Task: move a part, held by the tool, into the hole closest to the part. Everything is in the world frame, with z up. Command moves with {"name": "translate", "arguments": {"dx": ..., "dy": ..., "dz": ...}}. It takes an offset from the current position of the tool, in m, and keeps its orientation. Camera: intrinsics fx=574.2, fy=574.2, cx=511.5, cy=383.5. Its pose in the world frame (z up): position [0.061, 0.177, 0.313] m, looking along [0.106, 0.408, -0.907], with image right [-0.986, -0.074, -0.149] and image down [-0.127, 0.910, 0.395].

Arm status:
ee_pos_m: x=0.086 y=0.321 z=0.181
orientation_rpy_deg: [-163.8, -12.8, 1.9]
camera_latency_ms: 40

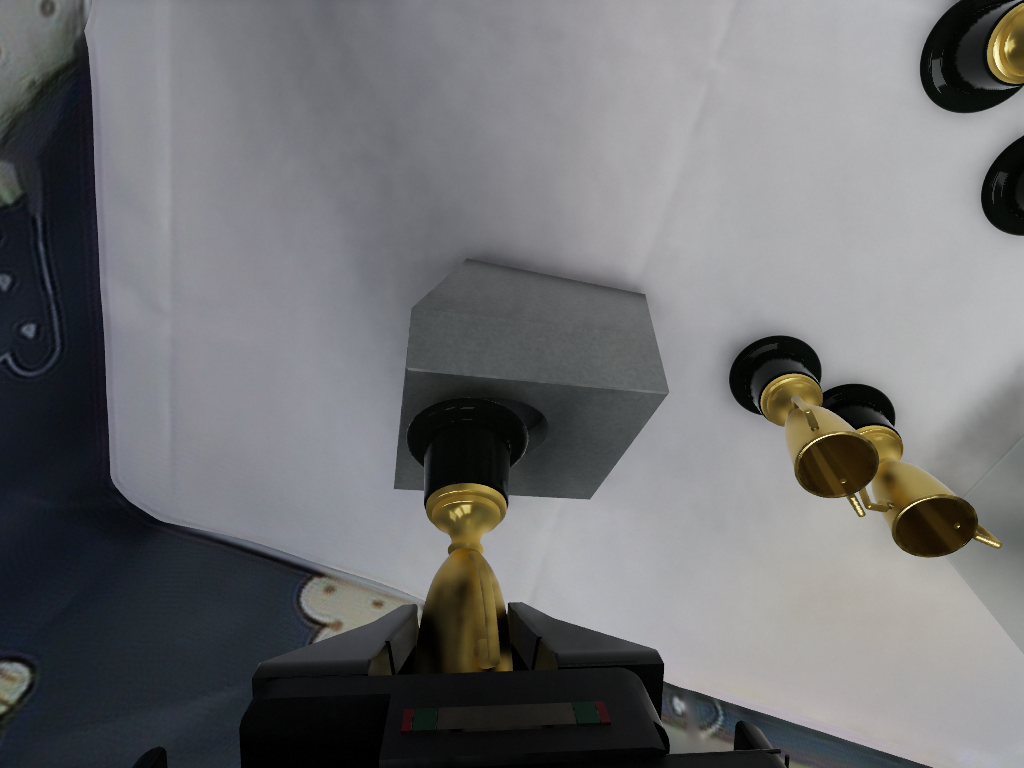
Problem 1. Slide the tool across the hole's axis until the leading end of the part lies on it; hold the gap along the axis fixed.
{"name": "translate", "arguments": {"dx": -0.008, "dy": 0.012, "dz": -0.009}}

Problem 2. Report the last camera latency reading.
40 ms
